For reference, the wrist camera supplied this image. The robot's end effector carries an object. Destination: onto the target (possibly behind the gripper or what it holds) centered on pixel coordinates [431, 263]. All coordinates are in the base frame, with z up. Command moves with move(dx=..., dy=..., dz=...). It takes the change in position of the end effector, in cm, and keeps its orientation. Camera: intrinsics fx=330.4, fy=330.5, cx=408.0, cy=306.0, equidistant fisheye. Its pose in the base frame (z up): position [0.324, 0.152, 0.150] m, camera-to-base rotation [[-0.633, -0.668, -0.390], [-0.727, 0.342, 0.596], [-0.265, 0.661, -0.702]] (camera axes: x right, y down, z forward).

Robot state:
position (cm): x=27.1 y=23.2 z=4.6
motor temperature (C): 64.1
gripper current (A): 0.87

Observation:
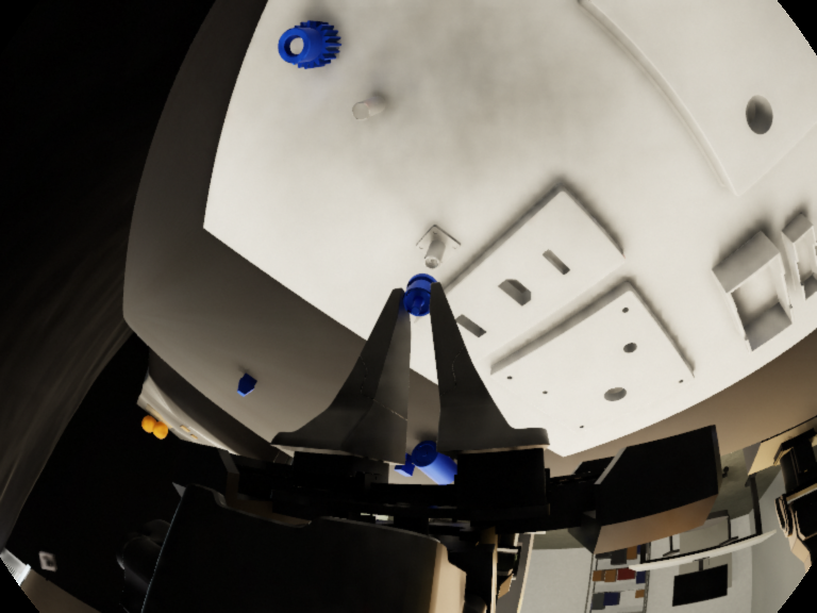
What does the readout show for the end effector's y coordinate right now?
23.2
